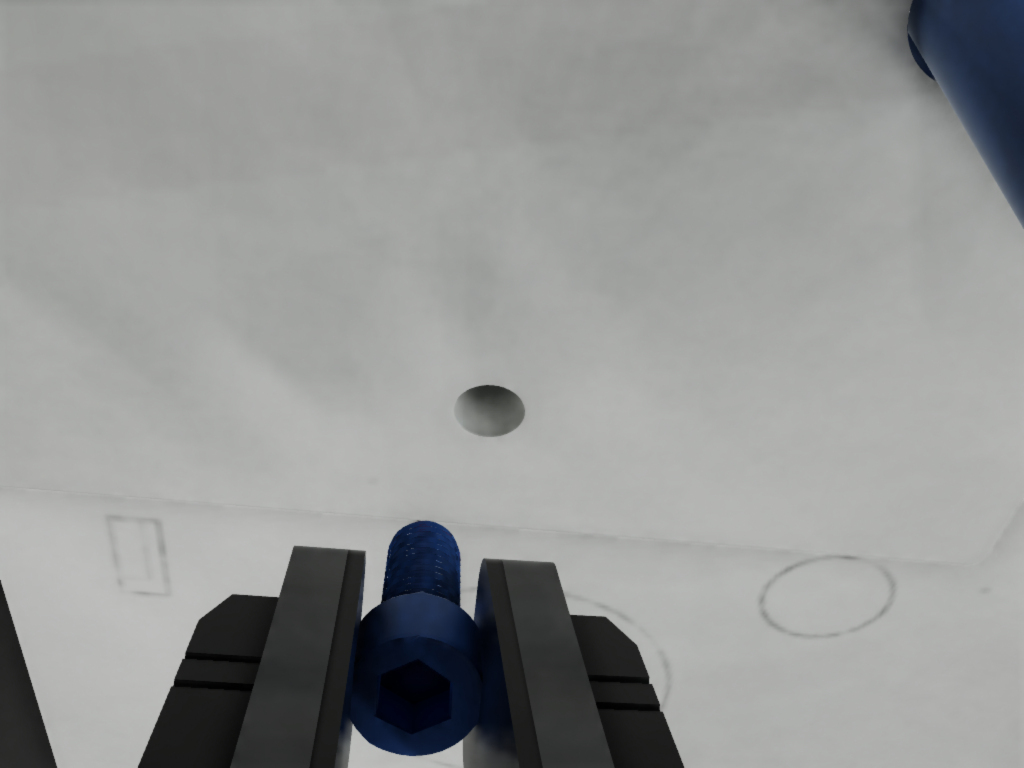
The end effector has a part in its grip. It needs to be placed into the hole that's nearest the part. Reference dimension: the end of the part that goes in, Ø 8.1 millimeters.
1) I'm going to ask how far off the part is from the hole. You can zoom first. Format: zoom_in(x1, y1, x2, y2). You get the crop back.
zoom_in(130, 218, 680, 768)
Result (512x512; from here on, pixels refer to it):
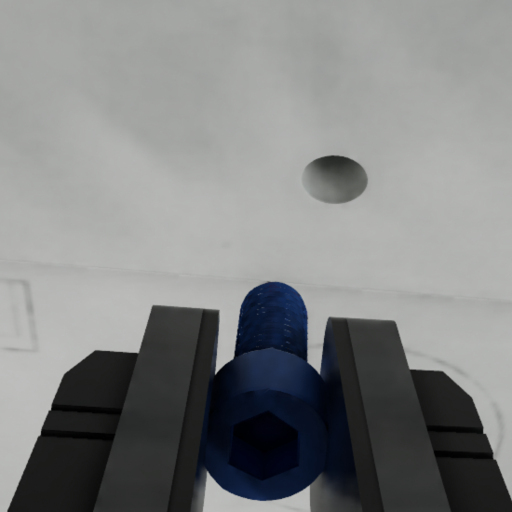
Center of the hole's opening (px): (334, 180)
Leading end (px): (273, 312)
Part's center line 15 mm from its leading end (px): (269, 376)
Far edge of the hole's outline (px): (332, 204)
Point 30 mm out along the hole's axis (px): (328, 357)
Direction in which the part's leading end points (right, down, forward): [-0.04, -0.31, 0.95]
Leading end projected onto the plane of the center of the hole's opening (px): (285, 178)
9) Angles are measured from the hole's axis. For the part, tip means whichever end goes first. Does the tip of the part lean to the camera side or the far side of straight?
It leans to the far side, by 24°.
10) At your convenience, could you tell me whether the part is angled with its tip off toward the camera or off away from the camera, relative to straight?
Away
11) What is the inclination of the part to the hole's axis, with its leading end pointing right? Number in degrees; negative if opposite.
-1
